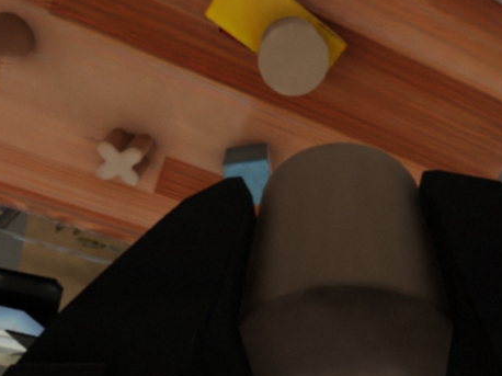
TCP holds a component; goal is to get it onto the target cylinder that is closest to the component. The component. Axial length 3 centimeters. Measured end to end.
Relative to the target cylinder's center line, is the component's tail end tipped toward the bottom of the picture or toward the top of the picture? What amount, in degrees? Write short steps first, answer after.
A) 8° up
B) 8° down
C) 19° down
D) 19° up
Leading end at (339, 209)
30 mm back along its center line: (345, 361)
If it were straight, that would be at (378, 339)
The difference has a component of 24.7 px toward the bottom of the picture
At about 5.83 px/mm, that's 24.7 / 5.83 = 4.2 mm
Its tail end leans asin(4.2 / 30) = 8° that way, so its leading end points toward the top of the picture
Answer: B
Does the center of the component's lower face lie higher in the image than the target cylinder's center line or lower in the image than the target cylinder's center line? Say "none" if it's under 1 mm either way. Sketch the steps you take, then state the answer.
Leading end at (339, 209), target cylinder at (293, 61)
Gap along the axis ≈ 99.4 mm
Pushed straight on, it lands at (300, 83)
Its miss has a component of 22.6 px toward the bottom of the picture
Scale that way ≈ 2.53 px/mm
Offset = 22.6 / 2.53 = 8.9 mm
Answer: lower
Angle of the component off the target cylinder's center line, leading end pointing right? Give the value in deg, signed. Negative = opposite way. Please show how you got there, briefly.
Leading end at (339, 209)
30 mm back along its center line: (345, 361)
If it were straight, that would be at (378, 339)
The difference has a component of 30.0 px left
At about 8.19 px/mm, that's 30.0 / 8.19 = 3.7 mm
Its tail end leans asin(3.7 / 30) = 7° that way, so its leading end points right
Answer: 7
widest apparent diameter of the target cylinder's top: 74 px
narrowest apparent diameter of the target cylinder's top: 71 px
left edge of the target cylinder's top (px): (257, 61)
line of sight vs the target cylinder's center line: 11°
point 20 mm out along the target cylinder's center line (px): (296, 71)
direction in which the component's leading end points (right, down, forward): [0.08, -0.57, 0.82]
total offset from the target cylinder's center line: 9.4 mm
